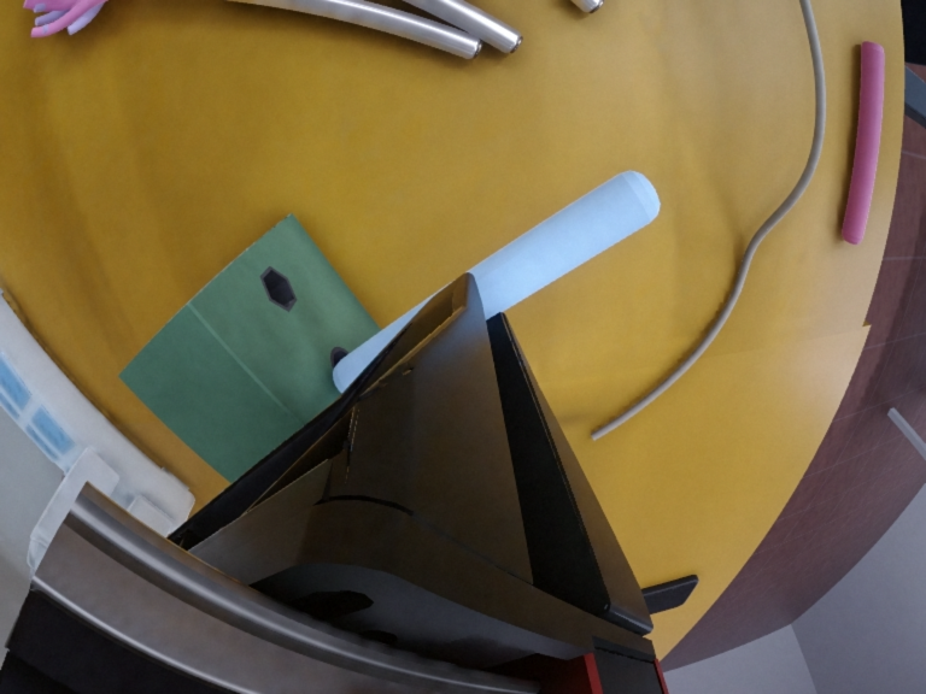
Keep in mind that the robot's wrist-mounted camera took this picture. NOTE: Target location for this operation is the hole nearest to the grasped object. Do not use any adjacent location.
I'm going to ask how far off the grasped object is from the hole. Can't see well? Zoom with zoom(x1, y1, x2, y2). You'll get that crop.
zoom(270, 320, 400, 450)
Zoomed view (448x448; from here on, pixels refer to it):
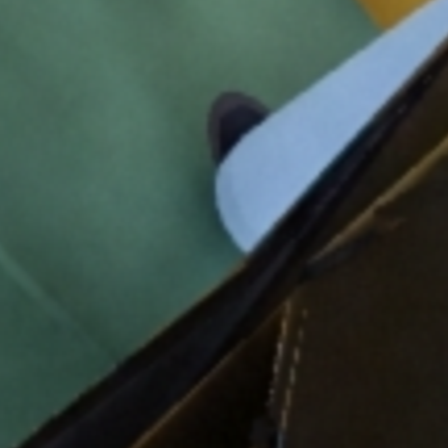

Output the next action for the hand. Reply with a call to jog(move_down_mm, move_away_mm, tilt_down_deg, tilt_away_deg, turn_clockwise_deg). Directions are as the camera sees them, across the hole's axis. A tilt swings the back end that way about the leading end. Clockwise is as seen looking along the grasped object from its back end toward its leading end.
jog(-3.4, 8.7, 4, 9, 0)
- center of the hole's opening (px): [266, 171]
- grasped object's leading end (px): [261, 215]
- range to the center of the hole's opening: 14.3 cm
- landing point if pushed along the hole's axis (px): [242, 225]
